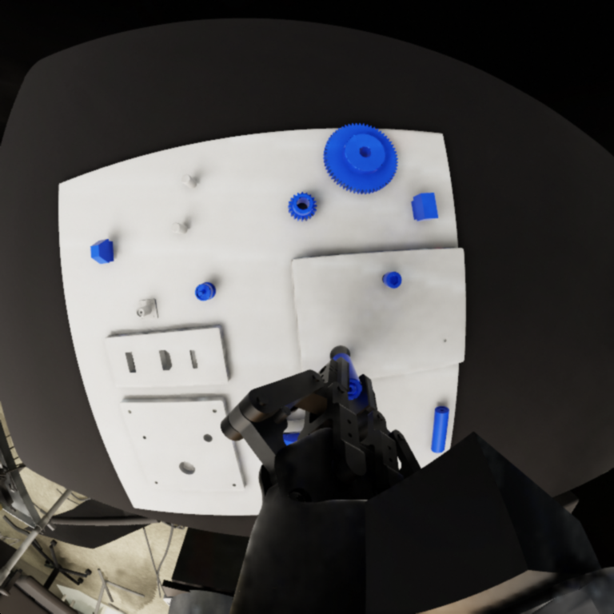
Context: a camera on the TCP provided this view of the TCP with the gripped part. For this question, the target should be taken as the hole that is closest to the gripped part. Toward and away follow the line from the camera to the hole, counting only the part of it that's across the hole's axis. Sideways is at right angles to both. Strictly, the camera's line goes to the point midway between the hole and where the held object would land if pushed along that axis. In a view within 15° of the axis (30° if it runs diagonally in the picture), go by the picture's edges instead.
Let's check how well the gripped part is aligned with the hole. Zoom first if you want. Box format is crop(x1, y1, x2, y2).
crop(280, 330, 380, 430)
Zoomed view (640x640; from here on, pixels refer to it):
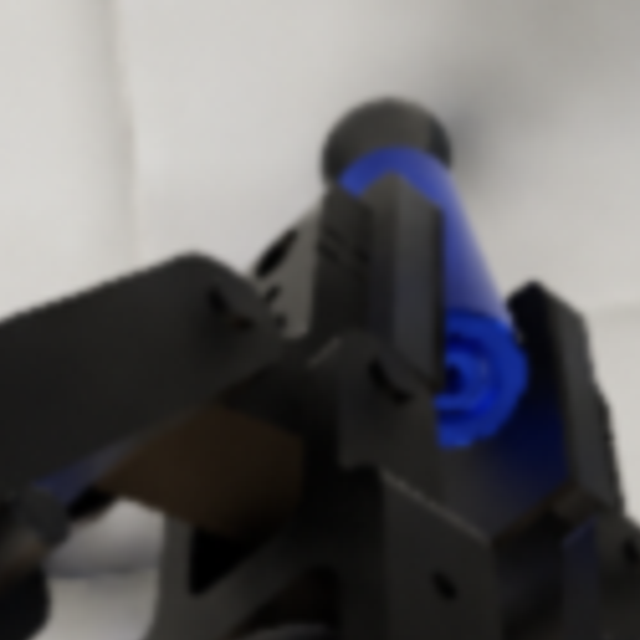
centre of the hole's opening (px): [386, 162]
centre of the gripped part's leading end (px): [394, 205]
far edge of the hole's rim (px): [415, 215]
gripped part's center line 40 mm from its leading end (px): [439, 344]
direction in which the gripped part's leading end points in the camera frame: [-0.01, -0.20, 0.98]
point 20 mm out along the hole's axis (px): [414, 213]
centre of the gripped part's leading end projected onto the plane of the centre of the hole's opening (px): [391, 199]
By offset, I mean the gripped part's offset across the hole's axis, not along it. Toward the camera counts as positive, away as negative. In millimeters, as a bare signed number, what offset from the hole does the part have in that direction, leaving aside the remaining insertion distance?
-4.9
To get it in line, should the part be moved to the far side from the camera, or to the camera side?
To the camera side, 4.9 mm.
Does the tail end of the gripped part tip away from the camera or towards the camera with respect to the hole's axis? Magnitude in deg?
away, 1°
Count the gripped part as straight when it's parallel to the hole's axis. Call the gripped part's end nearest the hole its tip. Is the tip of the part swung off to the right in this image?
Yes.
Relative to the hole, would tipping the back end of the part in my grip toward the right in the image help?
Yes
